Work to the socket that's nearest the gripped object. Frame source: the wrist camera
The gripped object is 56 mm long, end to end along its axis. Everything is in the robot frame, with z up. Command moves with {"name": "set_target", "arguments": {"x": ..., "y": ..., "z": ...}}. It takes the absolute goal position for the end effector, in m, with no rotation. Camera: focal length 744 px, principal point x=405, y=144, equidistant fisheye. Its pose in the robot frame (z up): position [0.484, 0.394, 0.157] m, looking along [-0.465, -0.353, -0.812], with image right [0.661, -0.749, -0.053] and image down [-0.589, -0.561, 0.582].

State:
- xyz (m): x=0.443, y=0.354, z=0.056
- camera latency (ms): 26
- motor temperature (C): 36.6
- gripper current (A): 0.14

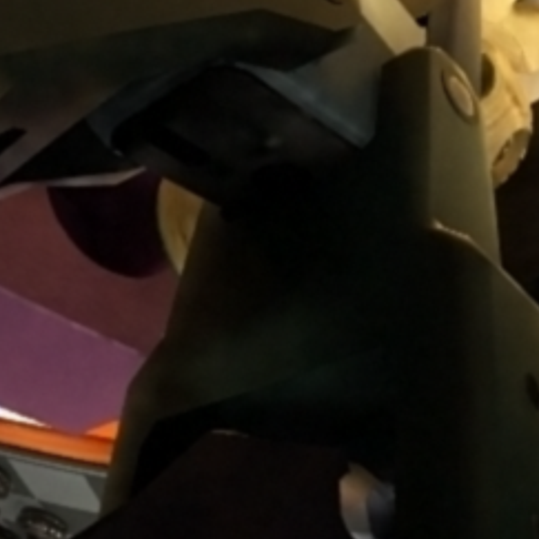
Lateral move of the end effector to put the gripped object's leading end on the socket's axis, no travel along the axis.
{"name": "set_target", "arguments": {"x": 0.446, "y": 0.367, "z": 0.045}}
